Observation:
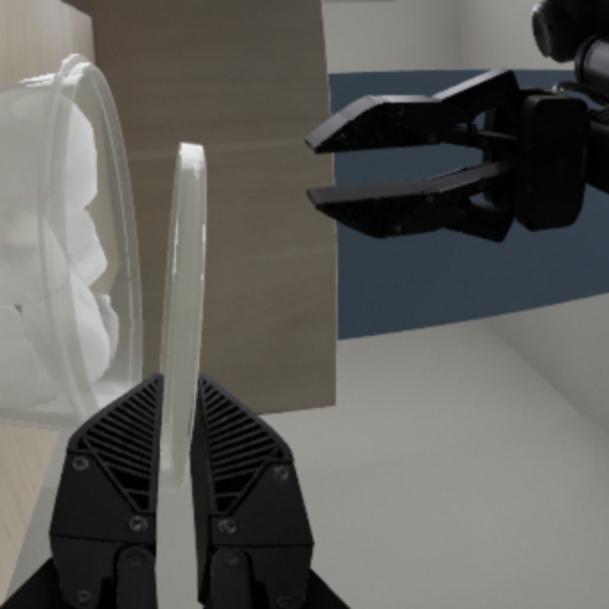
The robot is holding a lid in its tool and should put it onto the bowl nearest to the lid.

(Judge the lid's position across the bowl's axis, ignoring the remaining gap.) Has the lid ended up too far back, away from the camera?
Yes

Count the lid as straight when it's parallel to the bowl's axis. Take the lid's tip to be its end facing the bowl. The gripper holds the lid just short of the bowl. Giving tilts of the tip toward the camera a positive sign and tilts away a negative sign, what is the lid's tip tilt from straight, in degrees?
+6°

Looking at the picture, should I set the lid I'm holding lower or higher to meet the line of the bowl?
higher

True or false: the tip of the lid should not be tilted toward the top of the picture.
True

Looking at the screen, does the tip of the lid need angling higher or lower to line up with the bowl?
Lower

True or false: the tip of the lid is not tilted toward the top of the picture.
False
